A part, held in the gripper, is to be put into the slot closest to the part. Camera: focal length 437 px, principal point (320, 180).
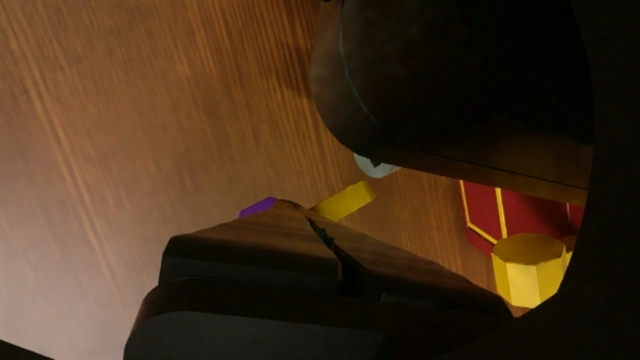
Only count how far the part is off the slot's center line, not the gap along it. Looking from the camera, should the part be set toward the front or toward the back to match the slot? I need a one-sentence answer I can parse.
It should be set toward the front.

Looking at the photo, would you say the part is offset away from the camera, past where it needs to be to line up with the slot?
Yes

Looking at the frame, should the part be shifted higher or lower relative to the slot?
Higher

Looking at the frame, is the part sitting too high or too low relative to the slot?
Too low

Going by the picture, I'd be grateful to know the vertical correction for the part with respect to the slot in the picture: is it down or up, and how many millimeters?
Up, 10.2 mm

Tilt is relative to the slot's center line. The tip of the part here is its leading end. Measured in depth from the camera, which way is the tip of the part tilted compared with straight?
Toward the camera

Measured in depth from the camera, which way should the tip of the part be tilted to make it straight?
Away from the camera
